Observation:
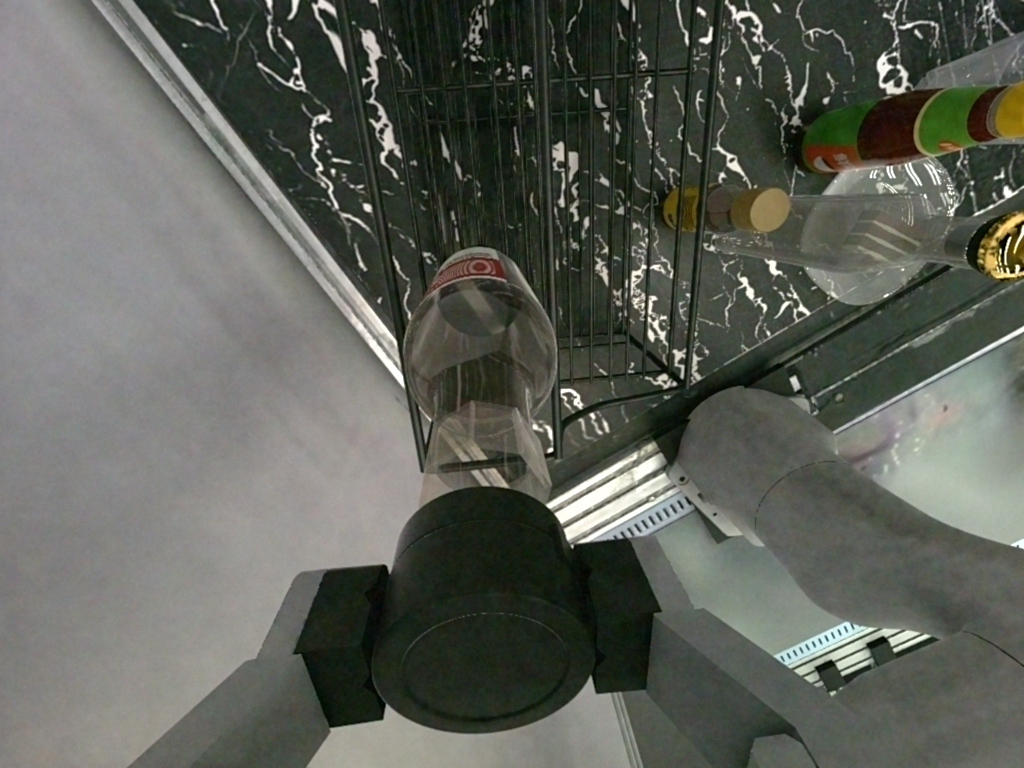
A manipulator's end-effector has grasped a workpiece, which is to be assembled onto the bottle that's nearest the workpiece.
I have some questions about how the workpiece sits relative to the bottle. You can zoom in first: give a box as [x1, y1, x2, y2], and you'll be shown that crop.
[270, 360, 620, 710]
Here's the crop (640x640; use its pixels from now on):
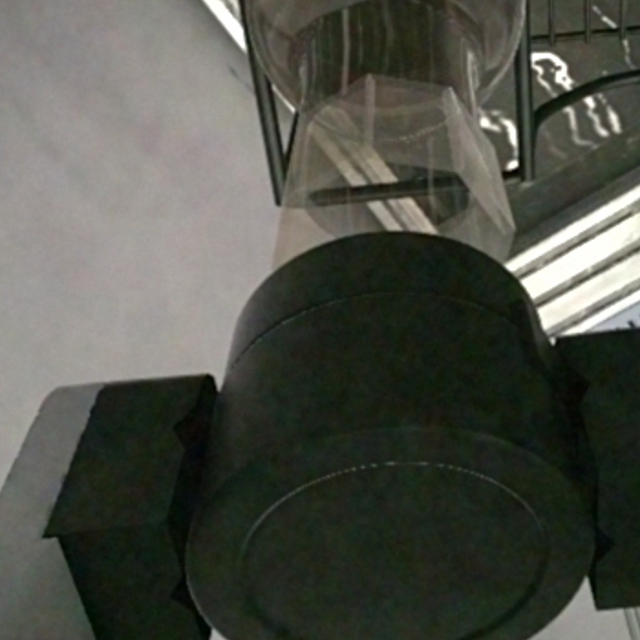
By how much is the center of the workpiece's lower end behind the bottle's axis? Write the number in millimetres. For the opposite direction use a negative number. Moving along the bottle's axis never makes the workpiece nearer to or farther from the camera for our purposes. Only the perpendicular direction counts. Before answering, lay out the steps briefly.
Leading end at (389, 352), bottle at (392, 254)
Gap along the axis ≈ 10.8 mm
Pushed straight on, it lands at (388, 285)
Its miss has a component of 31.2 px away from the viewer
Scale that way ≈ 6.87 px/mm
Offset = 31.2 / 6.87 = 4.5 mm
Answer: 4.5
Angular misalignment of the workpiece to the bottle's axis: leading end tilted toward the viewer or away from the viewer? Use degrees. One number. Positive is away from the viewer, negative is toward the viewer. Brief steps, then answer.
Leading end at (389, 352)
20 mm back along its center line: (393, 534)
If it were straight, that would be at (391, 527)
The difference has a component of 7.0 px away from the viewer
At about 8.19 px/mm, that's 7.0 / 8.19 = 0.9 mm
Its rear end leans asin(0.9 / 20) = 3° that way, so its leading end points toward the viewer
Answer: -3
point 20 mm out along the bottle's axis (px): (395, 386)
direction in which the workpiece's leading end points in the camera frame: [-0.08, -0.42, 0.90]
